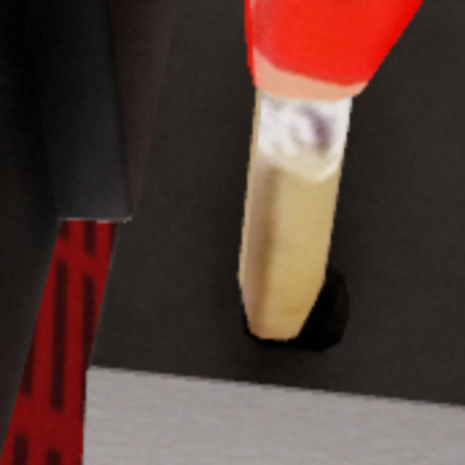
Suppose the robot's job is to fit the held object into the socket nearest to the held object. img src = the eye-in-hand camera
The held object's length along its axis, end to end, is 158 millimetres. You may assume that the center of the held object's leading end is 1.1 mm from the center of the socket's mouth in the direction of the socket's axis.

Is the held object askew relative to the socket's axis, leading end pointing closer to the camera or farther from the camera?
closer
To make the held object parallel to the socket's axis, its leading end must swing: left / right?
left
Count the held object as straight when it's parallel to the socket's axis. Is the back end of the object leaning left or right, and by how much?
Left, 5°
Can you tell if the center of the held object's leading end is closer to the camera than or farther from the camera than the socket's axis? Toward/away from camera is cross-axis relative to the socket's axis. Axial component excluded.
closer
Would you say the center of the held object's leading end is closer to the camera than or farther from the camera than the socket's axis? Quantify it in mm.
closer, 2 mm
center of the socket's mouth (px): (295, 302)
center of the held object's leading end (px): (275, 318)
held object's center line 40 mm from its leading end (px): (299, 75)
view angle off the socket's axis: 20°
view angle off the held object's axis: 26°
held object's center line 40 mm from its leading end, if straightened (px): (325, 131)
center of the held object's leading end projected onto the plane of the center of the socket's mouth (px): (274, 322)
